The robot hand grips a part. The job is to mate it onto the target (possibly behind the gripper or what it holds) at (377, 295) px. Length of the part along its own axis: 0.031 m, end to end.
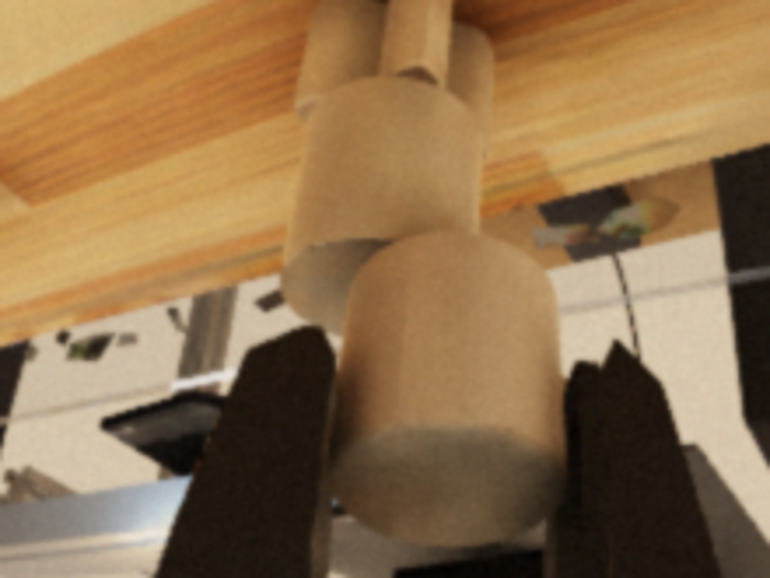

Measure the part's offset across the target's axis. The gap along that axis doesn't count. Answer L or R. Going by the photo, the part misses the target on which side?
R
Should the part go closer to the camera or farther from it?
Farther
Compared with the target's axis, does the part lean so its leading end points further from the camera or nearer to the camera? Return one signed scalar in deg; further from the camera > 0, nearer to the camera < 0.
10.8
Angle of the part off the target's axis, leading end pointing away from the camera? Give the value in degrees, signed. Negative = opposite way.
10.8
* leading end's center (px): (453, 303)
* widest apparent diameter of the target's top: 198 px
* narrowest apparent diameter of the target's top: 106 px
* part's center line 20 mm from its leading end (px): (448, 420)
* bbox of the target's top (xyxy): [279, 237, 476, 345]
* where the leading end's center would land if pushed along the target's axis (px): (454, 281)
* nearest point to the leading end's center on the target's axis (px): (374, 317)
